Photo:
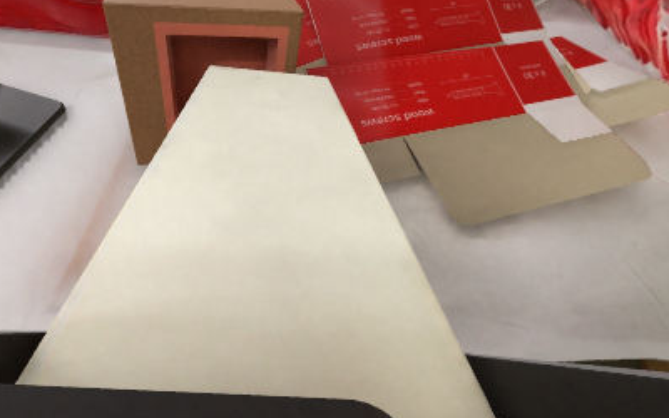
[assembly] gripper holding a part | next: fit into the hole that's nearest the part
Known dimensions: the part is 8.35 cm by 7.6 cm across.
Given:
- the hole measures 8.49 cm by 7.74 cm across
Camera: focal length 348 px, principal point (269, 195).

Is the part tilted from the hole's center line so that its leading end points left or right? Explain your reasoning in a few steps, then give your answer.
Leading end at (263, 132)
50 mm back along its center line: (261, 166)
If it were straight, that would be at (275, 178)
The difference has a component of 11.8 px left
At about 1.7 px/mm, that's 11.8 / 1.7 = 6.9 mm
Its back end leans asin(6.9 / 50) = 8° that way, so its leading end points right
So: right

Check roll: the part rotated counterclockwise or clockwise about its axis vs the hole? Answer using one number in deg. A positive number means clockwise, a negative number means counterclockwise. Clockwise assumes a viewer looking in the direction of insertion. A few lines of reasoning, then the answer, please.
Across its leading end, its midline runs from (209, 126) to (317, 137)
Matched to the hole, that would run from (209, 128) to (317, 135)
So it's rolled about 1° clockwise
So: 1

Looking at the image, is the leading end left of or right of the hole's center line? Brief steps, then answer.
Leading end at (263, 132), hole at (223, 93)
Gap along the axis ≈ 45.8 mm
Pushed straight in, it lands at (254, 100)
Its miss has a component of 29.1 px right
Scale that way ≈ 1.28 px/mm
Offset = 29.1 / 1.28 = 22.7 mm
So: right

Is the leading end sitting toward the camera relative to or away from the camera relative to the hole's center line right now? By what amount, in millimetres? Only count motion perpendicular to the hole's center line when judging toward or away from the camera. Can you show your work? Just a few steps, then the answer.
Leading end at (263, 132), hole at (223, 93)
Gap along the axis ≈ 45.8 mm
Pushed straight in, it lands at (254, 100)
Its miss has a component of 12.8 px away from the camera
Scale that way ≈ 1.18 px/mm
Offset = 12.8 / 1.18 = 10.8 mm
So: 10.8 mm away

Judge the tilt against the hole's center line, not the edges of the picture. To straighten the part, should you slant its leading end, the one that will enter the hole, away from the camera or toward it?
toward

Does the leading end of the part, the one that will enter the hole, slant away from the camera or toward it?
away
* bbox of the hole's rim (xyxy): [165, 34, 278, 140]
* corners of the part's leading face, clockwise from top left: (209, 64), (328, 76), (307, 186), (208, 178)
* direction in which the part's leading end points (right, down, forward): [0.01, -0.55, 0.83]
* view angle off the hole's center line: 27°
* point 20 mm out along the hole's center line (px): (225, 106)
